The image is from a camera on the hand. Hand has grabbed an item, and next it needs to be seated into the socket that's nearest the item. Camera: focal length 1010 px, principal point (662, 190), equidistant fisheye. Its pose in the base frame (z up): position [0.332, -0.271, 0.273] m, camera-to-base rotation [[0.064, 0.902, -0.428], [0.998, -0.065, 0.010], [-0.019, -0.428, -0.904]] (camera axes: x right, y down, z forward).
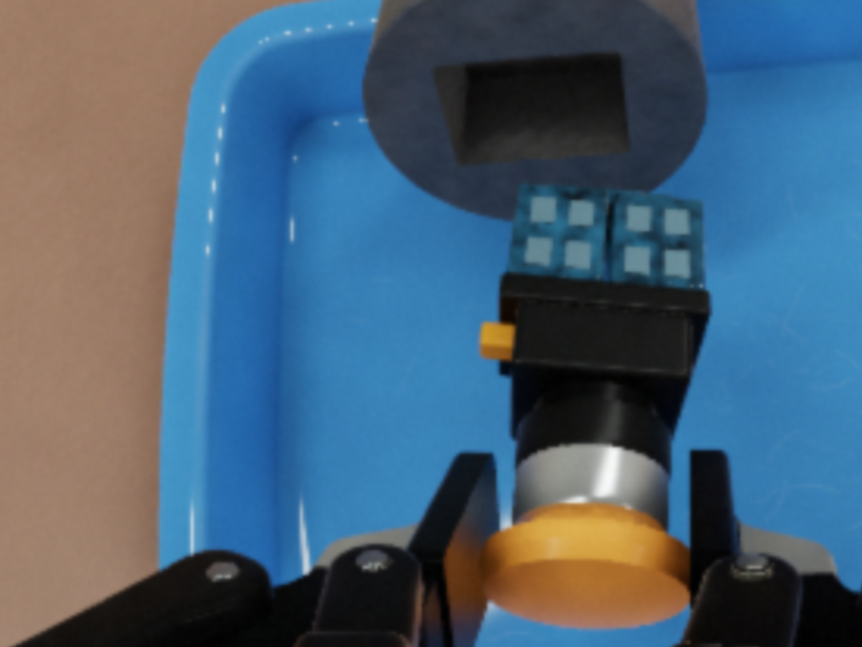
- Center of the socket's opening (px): (534, 111)
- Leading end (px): (606, 215)
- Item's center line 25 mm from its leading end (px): (600, 318)
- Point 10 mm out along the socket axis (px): (532, 143)
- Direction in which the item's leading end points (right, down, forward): [0.01, -0.74, 0.67]
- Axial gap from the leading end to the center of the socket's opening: 30 mm
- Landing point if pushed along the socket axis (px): (604, 111)
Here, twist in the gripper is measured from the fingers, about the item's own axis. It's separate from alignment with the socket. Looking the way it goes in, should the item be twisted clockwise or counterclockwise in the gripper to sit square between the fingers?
It should be twisted counterclockwise in the gripper.
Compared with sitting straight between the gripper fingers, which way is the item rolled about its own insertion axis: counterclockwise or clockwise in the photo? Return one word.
clockwise
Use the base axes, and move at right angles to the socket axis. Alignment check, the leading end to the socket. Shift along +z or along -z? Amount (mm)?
1 mm +z
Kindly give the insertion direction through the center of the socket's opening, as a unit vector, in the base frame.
[-0.96, 0.00, -0.29]
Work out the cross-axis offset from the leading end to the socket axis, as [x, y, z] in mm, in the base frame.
[-0.4, -15.2, 1.4]
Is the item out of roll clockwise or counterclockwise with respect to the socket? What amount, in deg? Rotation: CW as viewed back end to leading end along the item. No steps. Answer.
10° clockwise
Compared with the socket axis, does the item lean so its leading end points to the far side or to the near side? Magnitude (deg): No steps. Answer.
0°
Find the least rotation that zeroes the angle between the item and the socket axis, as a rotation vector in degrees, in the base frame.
[-1, 0, 3]
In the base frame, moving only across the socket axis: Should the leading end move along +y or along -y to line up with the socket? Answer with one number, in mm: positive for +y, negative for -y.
-15
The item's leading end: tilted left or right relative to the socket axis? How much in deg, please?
4° right
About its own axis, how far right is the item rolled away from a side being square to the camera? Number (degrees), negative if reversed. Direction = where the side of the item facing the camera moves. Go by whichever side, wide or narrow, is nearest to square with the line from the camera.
3
